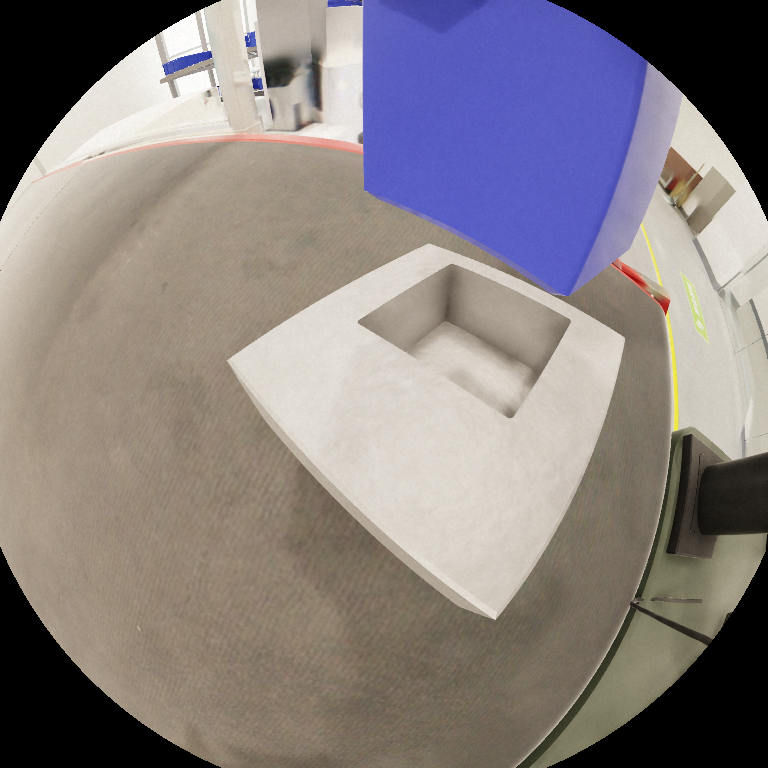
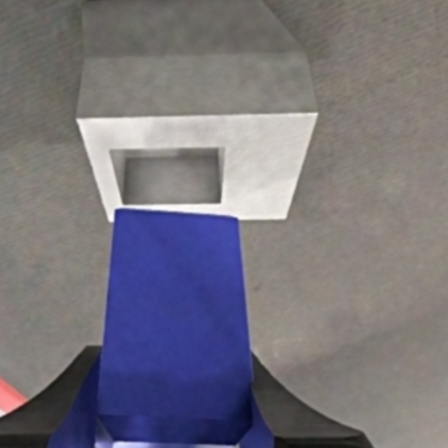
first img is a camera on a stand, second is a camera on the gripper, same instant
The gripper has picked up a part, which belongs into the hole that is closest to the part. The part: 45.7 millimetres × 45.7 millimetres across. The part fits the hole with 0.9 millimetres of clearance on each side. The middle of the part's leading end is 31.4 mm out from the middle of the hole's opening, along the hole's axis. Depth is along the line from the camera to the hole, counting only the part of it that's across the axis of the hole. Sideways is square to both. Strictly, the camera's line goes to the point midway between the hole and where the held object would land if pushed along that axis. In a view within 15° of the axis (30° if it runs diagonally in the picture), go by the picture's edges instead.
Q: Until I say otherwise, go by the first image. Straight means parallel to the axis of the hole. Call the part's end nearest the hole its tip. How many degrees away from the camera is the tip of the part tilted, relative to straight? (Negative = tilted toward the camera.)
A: 2°

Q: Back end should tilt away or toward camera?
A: away

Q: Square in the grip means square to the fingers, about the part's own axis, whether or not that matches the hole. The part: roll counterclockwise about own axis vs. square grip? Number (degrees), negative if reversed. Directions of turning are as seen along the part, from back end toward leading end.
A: -8

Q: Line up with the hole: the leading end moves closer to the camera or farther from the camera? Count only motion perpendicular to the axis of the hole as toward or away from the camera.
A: Farther

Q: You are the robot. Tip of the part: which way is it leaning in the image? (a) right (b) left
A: b

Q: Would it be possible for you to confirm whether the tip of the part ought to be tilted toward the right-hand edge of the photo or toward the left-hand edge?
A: It ought to be tilted toward the right-hand edge.

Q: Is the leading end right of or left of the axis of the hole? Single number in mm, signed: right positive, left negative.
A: 4.2

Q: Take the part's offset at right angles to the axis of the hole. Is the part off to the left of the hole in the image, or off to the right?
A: It's off to the right.

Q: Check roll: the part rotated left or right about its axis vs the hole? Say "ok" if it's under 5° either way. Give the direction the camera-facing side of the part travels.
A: Left
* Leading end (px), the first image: [512, 216]
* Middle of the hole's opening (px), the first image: [475, 318]
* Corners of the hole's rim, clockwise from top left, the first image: [355, 322], [451, 263], [571, 320], [511, 420]
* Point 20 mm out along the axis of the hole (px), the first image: [487, 254]
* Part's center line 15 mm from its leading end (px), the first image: [527, 152]
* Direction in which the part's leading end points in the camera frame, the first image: [-0.01, 0.58, 0.82]
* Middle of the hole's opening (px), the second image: [169, 178]
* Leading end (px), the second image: [169, 239]
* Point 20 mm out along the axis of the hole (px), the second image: [169, 219]
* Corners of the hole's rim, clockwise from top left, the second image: [108, 149], [225, 146], [221, 203], [122, 205]
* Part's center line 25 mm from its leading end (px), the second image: [169, 299]
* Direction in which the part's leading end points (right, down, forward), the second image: [0.01, -0.77, 0.64]
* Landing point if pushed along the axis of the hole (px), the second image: [170, 173]
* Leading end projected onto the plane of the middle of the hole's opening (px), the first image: [488, 326]
